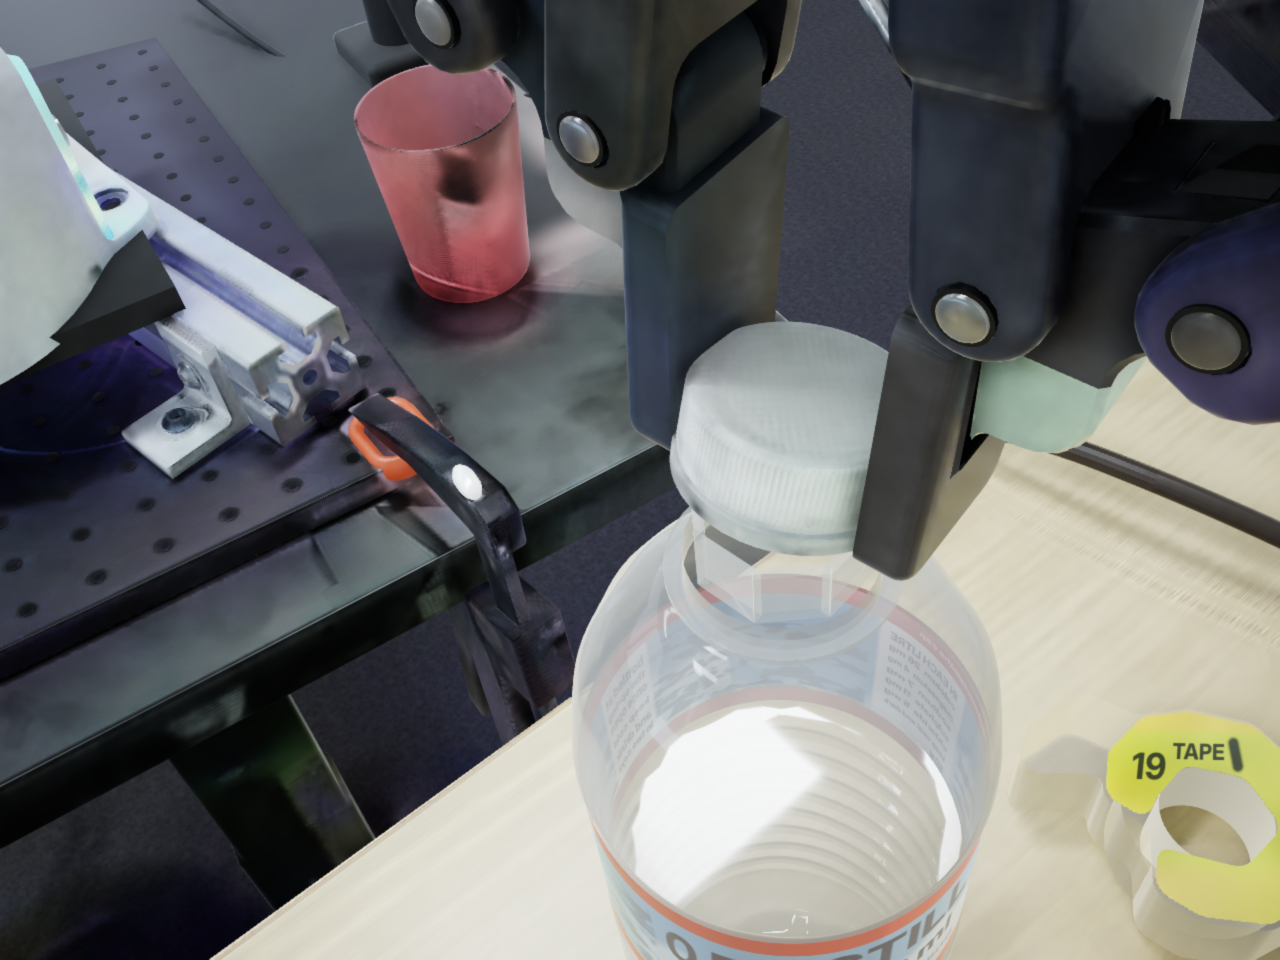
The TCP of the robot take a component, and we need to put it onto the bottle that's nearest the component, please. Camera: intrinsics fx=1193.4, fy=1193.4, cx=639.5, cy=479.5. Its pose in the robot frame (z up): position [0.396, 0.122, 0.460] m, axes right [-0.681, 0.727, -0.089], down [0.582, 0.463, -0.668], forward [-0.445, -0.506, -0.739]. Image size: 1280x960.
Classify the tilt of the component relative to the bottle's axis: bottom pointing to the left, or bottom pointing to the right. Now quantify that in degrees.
Left, 8.9°

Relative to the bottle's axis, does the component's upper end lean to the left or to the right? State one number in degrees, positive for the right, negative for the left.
8.9

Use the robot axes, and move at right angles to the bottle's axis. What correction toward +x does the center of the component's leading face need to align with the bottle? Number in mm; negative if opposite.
2

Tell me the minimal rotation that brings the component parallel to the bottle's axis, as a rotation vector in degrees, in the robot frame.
[3, 11, 0]

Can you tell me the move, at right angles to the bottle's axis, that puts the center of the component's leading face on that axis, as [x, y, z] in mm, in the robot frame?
[1.7, 0.1, 0.0]

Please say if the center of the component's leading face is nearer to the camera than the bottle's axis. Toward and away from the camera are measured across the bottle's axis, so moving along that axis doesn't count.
No

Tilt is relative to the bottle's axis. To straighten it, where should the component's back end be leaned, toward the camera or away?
It should be leaned toward the camera.

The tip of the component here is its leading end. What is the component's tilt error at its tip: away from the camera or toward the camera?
The tip is off by 6.6° toward the camera.

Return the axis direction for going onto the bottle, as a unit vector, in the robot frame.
[0.00, 0.00, -1.00]

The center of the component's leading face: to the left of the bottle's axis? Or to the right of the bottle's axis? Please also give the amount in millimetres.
Right, 1 mm

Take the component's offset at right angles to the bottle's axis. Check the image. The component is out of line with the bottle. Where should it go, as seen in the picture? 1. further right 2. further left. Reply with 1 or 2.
2

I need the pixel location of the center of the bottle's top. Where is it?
[782, 504]

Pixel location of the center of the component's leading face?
[790, 470]

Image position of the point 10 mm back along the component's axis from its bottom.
[804, 404]

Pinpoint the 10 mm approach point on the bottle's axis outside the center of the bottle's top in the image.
[782, 447]

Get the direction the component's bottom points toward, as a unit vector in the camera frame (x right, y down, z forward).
[-0.08, 0.74, 0.67]

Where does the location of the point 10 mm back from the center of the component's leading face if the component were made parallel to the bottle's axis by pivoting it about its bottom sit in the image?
[791, 410]

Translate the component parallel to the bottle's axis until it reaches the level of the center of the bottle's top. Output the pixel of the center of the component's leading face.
[790, 496]

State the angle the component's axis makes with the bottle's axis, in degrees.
11.1°
